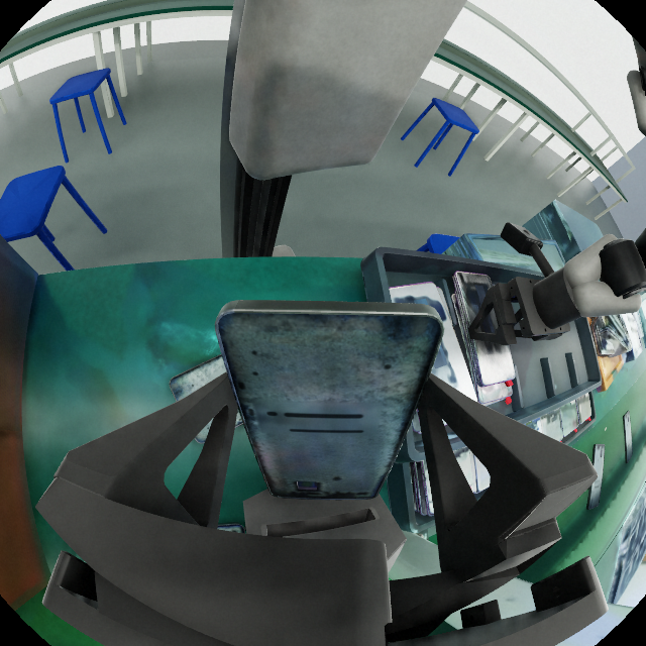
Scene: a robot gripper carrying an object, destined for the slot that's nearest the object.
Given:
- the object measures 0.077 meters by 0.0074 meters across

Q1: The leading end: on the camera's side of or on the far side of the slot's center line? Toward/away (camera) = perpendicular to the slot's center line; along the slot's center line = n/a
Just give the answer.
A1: far side
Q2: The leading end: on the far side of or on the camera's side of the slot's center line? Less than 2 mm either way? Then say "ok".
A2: far side
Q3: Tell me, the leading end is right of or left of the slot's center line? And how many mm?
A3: left, 1.6 mm
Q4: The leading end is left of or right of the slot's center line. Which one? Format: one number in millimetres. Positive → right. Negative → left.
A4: -1.6
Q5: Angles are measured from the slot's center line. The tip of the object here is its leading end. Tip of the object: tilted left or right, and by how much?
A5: Right by 2°
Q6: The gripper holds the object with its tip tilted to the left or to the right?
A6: The tip is tilted to the right.
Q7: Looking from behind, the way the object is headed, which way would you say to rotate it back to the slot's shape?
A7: Counterclockwise.
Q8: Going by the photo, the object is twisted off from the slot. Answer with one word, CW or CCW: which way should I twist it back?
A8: CCW
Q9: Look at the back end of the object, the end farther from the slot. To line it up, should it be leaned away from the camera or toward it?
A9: Away
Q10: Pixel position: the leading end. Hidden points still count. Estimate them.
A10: (323, 495)
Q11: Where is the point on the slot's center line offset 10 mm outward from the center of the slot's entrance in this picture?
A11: (323, 516)
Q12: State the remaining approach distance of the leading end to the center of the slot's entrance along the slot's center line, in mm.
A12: 18.9 mm
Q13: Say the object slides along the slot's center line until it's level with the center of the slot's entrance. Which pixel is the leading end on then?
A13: (321, 510)
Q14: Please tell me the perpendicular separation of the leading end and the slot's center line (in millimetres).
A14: 13.6 mm
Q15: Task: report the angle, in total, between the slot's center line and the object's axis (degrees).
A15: 21°
